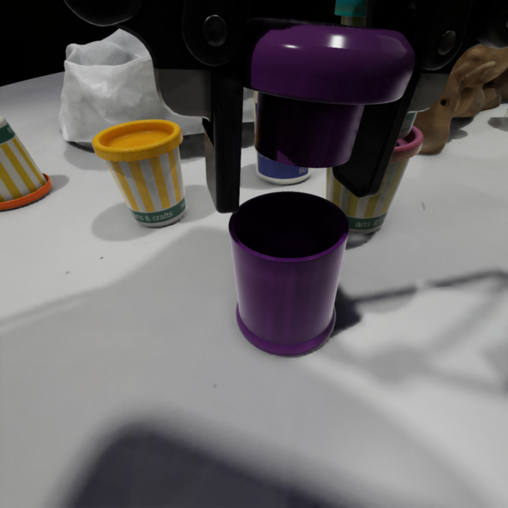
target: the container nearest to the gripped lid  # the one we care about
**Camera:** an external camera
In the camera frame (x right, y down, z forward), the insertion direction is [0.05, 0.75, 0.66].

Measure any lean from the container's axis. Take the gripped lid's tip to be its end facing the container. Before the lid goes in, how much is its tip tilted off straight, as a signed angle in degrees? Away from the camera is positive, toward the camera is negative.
-2.8°
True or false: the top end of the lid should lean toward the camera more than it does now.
True
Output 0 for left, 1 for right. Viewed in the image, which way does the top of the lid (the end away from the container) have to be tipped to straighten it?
0
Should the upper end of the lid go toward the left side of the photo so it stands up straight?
Yes
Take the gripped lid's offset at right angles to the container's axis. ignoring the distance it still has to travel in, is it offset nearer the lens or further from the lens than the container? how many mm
further from the lens, 1 mm
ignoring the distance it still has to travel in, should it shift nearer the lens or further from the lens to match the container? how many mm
nearer the lens, 1 mm
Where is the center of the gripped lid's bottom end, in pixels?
[301, 148]
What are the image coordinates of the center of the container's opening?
[287, 221]
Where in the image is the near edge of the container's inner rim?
[285, 258]
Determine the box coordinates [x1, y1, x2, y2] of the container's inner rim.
[233, 193, 344, 257]
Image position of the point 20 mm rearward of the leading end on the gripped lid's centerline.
[315, 72]
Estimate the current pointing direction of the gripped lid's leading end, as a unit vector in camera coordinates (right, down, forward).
[-0.07, 0.77, 0.63]
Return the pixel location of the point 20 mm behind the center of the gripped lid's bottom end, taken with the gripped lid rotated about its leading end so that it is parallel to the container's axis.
[306, 72]
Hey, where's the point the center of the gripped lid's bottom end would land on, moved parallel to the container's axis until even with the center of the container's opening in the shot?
[297, 219]
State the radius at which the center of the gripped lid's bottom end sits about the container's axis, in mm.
4
